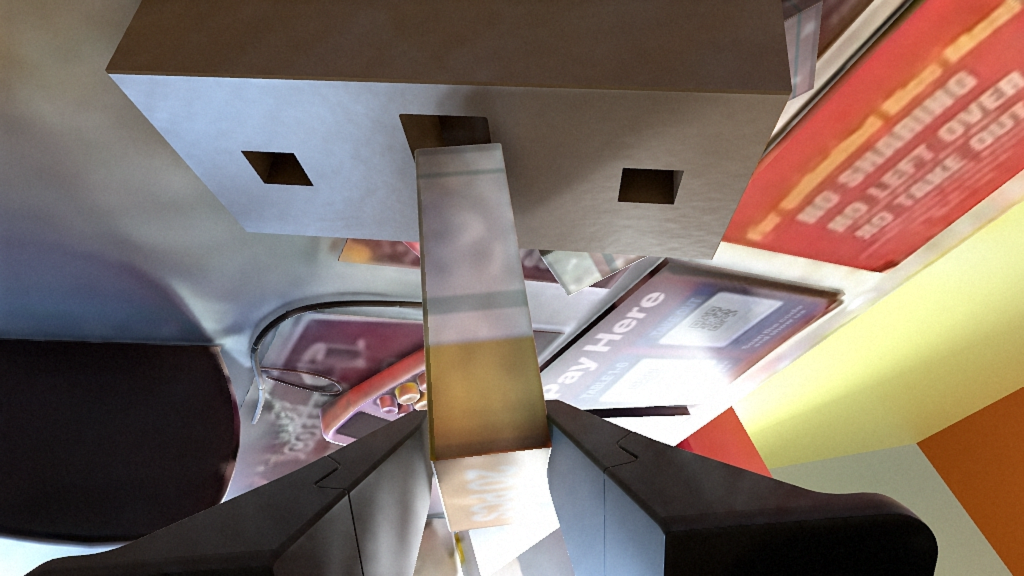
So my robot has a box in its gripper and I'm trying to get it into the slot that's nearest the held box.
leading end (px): (463, 214)
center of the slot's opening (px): (457, 177)
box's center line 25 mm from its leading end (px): (470, 280)
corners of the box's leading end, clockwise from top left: (414, 148), (501, 142), (501, 265), (432, 271)
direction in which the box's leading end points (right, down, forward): [-0.12, -0.81, 0.57]
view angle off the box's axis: 48 deg
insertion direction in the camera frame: [0.11, -0.90, 0.43]
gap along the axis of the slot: 11.2 mm
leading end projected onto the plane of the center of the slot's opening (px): (468, 183)
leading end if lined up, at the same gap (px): (452, 208)

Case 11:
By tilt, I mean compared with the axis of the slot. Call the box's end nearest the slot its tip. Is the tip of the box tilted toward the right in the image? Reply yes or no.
no

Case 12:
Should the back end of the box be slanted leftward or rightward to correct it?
It should be slanted leftward.

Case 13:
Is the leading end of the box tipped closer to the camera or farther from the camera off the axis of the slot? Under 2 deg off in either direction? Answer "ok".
farther

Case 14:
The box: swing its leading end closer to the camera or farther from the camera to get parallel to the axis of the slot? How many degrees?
12 deg closer

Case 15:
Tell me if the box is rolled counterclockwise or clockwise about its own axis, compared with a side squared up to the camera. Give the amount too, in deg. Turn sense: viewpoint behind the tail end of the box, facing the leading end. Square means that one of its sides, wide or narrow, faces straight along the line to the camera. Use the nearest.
1 deg clockwise

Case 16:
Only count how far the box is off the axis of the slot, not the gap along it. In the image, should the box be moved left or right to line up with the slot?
Left

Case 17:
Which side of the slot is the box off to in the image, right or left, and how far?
Right, 3.5 mm

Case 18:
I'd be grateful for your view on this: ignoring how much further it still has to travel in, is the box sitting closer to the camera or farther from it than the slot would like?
farther

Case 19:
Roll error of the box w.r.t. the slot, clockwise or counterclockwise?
clockwise
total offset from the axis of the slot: 4.1 mm
